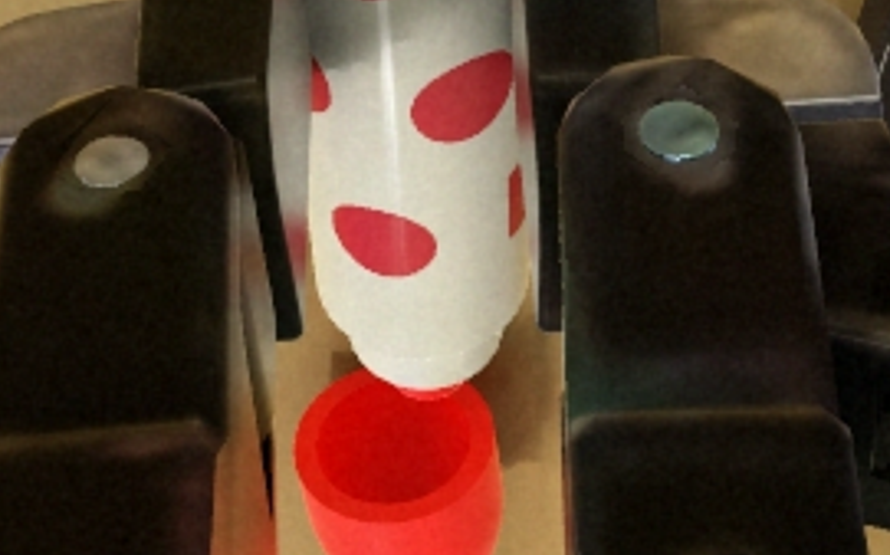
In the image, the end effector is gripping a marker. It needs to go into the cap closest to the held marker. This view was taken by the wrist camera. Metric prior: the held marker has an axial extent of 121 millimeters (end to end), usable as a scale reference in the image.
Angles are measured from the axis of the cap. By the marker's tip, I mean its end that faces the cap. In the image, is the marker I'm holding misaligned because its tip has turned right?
No
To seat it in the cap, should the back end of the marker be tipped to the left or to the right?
left
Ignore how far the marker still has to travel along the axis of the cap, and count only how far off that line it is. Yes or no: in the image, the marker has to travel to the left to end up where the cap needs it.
Yes
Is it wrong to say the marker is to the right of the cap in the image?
No
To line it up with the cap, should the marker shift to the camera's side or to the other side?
the camera's side
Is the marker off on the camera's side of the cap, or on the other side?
the other side
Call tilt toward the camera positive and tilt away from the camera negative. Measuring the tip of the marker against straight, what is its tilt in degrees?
-7°
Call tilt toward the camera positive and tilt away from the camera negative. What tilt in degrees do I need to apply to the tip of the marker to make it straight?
+7°
